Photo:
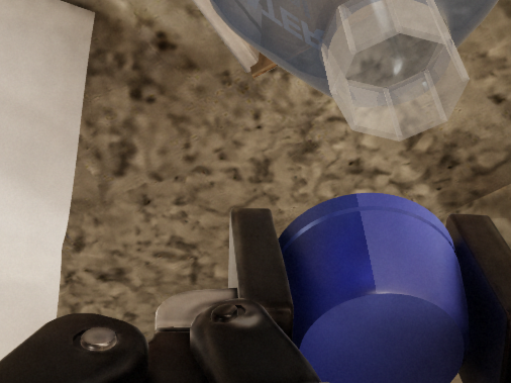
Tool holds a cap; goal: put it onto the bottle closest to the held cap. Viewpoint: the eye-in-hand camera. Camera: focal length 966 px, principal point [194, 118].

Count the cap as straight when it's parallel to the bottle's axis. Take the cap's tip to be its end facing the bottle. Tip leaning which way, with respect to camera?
Away from the camera.
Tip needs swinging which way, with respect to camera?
Toward the camera.
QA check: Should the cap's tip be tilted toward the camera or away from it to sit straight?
The tip should be tilted 4° toward the camera.
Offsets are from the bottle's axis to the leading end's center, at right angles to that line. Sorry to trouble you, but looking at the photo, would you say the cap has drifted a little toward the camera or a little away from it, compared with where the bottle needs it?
away
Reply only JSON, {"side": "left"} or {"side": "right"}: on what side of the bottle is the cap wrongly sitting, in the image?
{"side": "left"}
